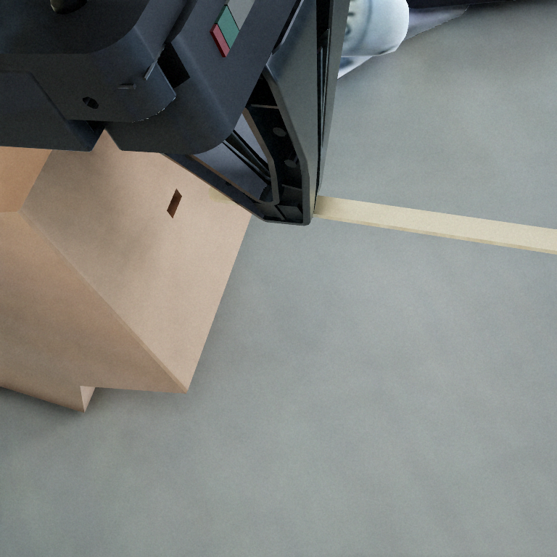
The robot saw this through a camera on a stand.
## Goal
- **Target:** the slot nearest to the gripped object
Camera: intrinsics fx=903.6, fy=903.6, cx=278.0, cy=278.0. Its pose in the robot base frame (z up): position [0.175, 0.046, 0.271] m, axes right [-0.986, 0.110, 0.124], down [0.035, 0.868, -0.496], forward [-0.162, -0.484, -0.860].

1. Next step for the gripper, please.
Tilt the gripped object's rear end 10 degrees toward the top of the picture and 4 degrees to the near side, pivoting on its leading end. Move the gripped object 3.0 mm toward the bottom of the picture. Then guide it straight in.
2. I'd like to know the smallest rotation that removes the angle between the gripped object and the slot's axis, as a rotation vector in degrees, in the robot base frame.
[6, 8, 4]
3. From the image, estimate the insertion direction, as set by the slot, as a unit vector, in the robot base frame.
[0.80, -0.32, -0.51]
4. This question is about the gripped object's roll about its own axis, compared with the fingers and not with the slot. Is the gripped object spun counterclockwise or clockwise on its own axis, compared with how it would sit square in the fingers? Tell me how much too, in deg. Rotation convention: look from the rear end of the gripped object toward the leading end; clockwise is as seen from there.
clockwise, 1 degree
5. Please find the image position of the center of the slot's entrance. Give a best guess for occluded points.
(174, 203)
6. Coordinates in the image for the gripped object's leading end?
(209, 190)
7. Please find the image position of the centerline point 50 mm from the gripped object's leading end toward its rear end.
(393, 217)
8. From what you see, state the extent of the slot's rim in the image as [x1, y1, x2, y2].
[166, 188, 182, 218]
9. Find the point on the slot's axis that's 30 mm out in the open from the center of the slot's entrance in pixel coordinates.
(274, 199)
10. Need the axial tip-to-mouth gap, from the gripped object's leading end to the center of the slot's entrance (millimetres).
11.1 mm
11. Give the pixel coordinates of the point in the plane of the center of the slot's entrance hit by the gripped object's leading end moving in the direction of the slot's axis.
(174, 192)
